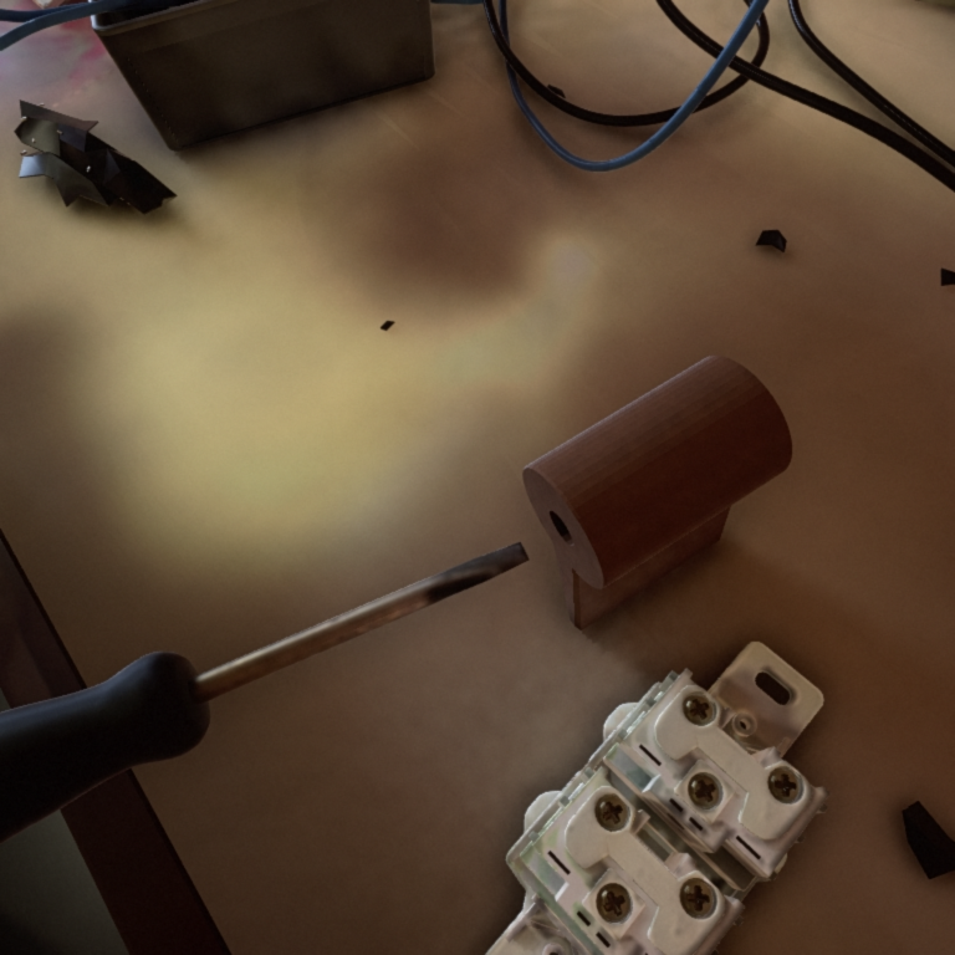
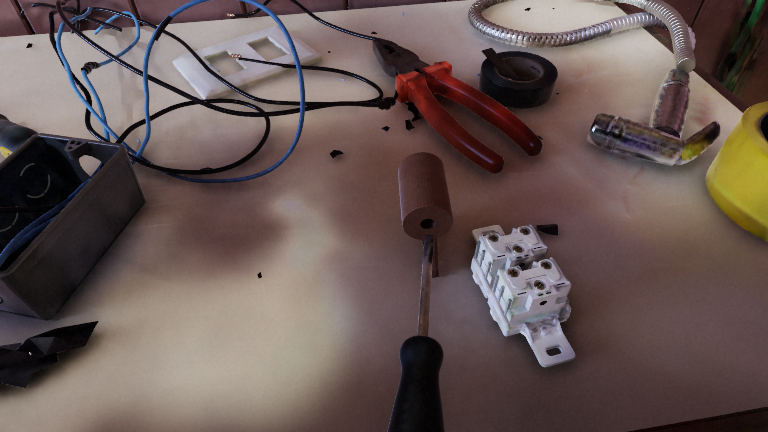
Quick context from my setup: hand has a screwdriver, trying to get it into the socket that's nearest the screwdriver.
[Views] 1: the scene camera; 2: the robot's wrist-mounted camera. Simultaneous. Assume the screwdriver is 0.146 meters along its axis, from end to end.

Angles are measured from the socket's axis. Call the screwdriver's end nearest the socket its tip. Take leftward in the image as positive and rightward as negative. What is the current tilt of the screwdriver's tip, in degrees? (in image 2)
-8°
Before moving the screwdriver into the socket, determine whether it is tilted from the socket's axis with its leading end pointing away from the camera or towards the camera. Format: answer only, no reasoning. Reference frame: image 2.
Away
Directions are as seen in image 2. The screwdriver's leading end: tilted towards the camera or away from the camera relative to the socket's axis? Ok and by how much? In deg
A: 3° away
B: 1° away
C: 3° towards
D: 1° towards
A
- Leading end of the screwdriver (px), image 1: (524, 550)
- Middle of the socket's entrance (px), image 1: (561, 528)
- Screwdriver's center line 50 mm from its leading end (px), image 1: (267, 660)
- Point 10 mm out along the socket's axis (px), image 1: (516, 556)
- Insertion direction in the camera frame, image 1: [0.85, -0.50, 0.17]
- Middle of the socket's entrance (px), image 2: (427, 223)
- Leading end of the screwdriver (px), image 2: (429, 235)
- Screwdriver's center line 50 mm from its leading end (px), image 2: (423, 317)
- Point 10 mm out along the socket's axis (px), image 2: (429, 238)
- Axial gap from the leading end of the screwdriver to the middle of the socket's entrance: 8.2 mm
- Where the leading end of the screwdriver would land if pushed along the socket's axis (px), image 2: (427, 223)
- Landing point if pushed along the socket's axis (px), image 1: (561, 527)
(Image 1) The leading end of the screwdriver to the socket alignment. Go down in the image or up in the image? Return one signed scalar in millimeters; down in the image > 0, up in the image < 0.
0.1
